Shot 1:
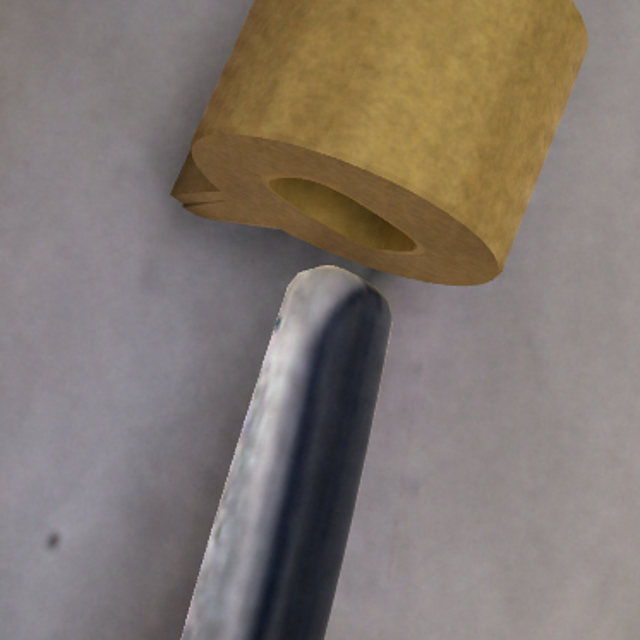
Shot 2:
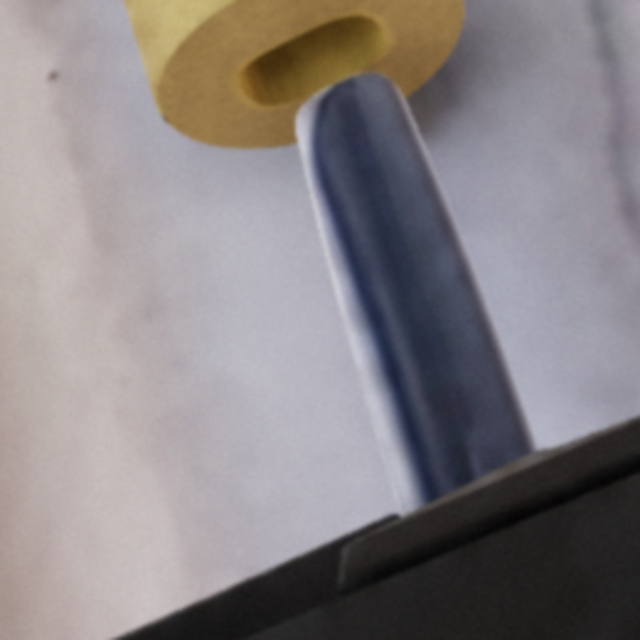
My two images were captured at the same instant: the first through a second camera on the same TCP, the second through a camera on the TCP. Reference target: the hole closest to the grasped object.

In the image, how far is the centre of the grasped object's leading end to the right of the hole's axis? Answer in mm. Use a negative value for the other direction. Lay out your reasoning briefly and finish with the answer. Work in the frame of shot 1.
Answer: Leading end at (348, 276), hole at (343, 215)
Gap along the axis ≈ 6.3 mm
Pushed straight in, it lands at (369, 226)
Its miss has a component of 27.5 px to the right
Scale that way ≈ 8.99 px/mm
Offset = 27.5 / 8.99 = 3.1 mm
Answer: +3.1

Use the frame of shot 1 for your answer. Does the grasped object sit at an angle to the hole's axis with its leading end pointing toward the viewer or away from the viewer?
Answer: away

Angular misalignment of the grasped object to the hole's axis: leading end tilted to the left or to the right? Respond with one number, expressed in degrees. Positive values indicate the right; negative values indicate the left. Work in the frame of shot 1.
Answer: -7
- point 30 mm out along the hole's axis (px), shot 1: (238, 466)
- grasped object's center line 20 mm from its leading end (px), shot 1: (302, 448)
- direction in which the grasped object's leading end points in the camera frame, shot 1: [0.24, -0.91, 0.33]
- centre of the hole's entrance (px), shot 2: (313, 62)
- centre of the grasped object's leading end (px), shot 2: (342, 91)
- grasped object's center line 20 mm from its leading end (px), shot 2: (388, 230)
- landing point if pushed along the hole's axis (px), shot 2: (326, 46)
